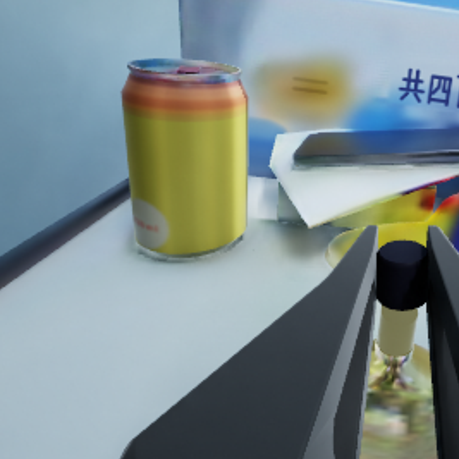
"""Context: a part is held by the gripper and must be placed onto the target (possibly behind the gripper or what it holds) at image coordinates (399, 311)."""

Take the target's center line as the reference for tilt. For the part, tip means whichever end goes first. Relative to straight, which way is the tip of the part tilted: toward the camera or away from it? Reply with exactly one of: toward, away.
toward
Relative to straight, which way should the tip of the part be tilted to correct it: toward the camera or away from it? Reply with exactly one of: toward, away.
away
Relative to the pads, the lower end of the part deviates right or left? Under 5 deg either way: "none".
none
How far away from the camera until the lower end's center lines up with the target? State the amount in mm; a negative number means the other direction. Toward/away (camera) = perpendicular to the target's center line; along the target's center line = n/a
5.0
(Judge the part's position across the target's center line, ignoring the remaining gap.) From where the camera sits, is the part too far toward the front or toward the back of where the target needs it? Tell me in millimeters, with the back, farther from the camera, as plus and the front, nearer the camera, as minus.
-5.0 mm
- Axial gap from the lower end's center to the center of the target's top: 9.7 mm
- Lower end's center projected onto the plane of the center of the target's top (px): (398, 323)
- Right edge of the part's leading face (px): (429, 297)
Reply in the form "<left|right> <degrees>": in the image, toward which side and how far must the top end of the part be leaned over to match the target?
right 6
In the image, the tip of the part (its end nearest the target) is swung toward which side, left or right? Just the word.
right
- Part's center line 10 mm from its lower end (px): (403, 263)
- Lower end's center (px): (402, 295)
